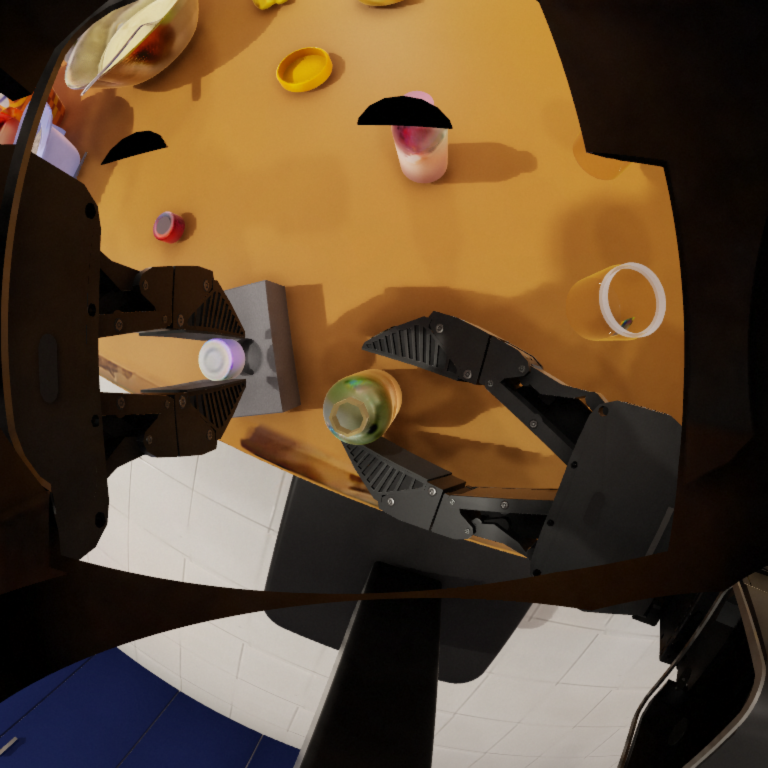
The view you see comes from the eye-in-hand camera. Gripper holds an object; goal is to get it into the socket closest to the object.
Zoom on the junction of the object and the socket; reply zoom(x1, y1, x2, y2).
zoom(190, 310, 290, 410)
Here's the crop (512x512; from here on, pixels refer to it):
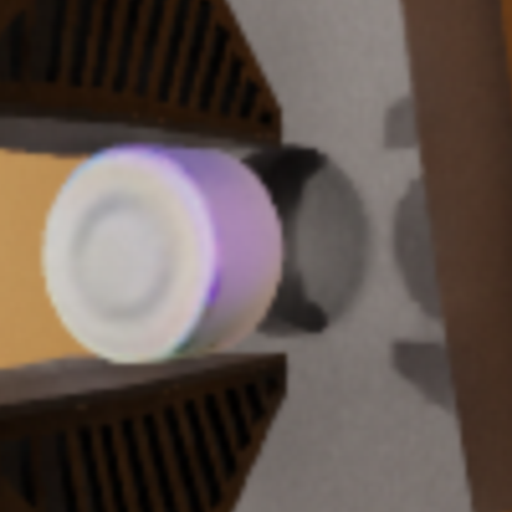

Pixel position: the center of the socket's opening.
[284, 241]

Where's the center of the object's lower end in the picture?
[198, 250]

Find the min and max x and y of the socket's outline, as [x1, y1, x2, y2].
[204, 144, 369, 338]

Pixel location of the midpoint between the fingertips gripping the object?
[169, 253]

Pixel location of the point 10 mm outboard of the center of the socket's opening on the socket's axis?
[244, 244]

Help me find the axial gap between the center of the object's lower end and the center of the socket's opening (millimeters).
25 mm

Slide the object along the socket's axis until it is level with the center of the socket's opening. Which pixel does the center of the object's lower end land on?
[304, 241]

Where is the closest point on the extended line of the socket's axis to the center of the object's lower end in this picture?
[177, 250]

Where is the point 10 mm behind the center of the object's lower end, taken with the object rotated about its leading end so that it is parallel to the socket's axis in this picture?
[149, 255]

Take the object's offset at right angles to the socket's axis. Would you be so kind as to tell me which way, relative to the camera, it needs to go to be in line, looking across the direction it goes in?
Away from the camera
